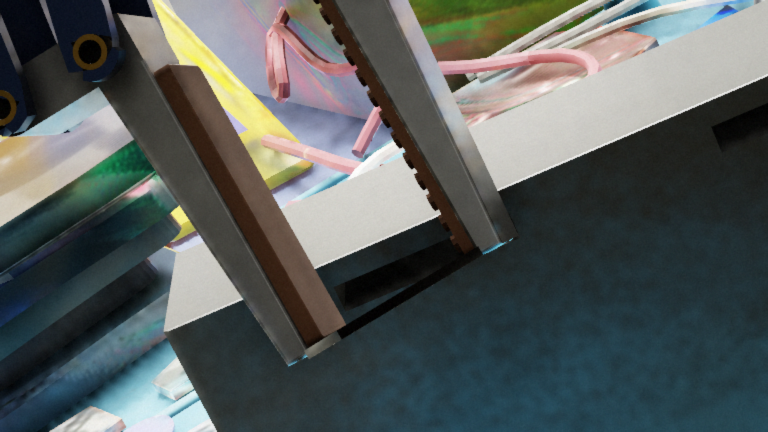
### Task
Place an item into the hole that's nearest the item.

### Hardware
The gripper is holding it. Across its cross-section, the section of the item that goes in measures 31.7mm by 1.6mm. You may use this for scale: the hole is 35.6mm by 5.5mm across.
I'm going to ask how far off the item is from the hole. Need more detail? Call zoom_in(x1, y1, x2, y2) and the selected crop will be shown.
zoom_in(220, 72, 580, 432)
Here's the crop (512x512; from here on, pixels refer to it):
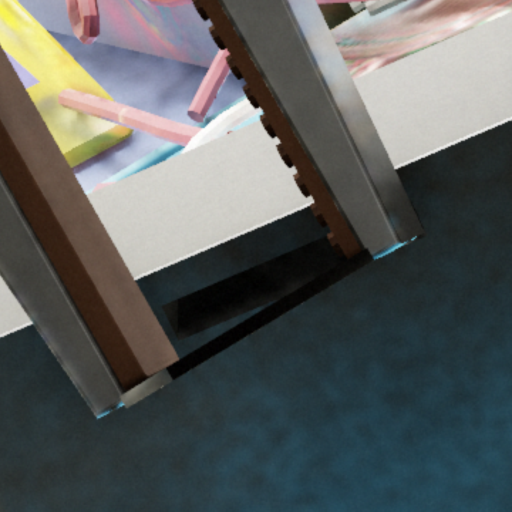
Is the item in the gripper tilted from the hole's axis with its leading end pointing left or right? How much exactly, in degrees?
Right, 9 degrees
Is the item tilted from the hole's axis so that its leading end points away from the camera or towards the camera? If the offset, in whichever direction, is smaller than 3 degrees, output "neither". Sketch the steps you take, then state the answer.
Leading end at (301, 296)
50 mm back along its center line: (236, 334)
If it were straight, that would be at (321, 466)
The difference has a component of 128.8 px towards the camera
At about 7.95 px/mm, that's 128.8 / 7.95 = 16.2 mm
Its tail end leans asin(16.2 / 50) = 19° that way, so its leading end points away from the camera
Final answer: Away
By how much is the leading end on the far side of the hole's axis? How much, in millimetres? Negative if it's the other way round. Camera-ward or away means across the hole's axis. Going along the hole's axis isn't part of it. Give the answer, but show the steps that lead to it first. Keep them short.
Leading end at (301, 296), hole at (293, 271)
Gap along the axis ≈ 4.5 mm
Pushed straight in, it lands at (299, 282)
Its miss has a component of 12.5 px away from the camera
Scale that way ≈ 7.05 px/mm
Offset = 12.5 / 7.05 = 1.8 mm
Final answer: +1.8
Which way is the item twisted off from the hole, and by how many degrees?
Counterclockwise, 9°
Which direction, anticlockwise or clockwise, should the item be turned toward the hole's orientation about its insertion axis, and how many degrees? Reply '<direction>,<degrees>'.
clockwise,9
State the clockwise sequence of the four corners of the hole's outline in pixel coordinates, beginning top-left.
(161, 306), (410, 200), (427, 235), (178, 340)
